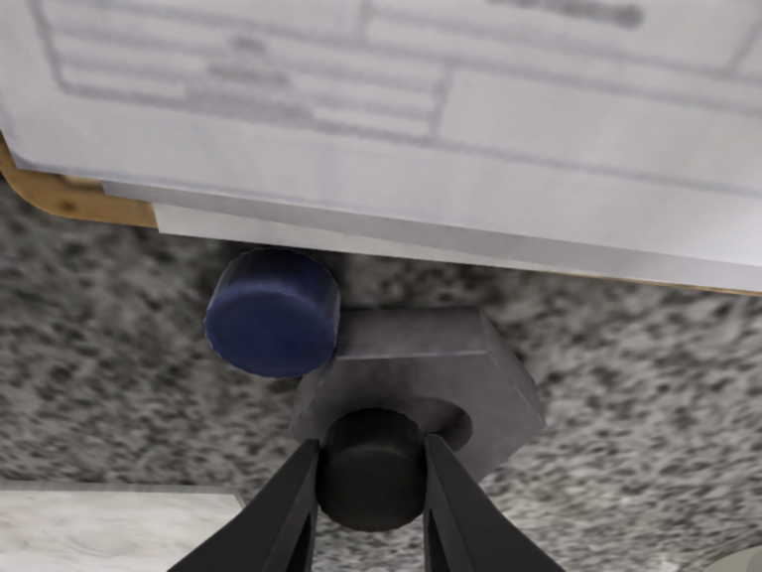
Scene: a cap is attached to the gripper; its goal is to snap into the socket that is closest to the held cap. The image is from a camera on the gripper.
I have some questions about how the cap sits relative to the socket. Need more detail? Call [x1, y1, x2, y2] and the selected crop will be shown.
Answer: [250, 282, 540, 572]
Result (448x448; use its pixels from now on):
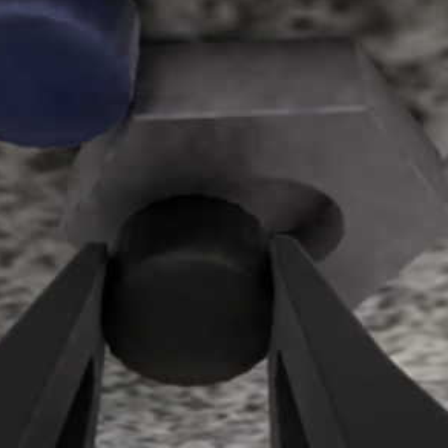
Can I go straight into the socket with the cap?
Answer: Not yet. Tilt the cap's rear end 15.6 deg away from the camera, pivoting on its leading end. Move the cap 10 mm right and 1 mm towards the camera. Then push it straight in.
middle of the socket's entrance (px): (255, 231)
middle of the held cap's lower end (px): (191, 256)
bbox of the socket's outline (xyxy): [167, 176, 345, 278]
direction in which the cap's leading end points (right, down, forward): [0.01, -0.41, 0.91]
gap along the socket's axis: 4 mm
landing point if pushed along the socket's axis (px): (192, 236)
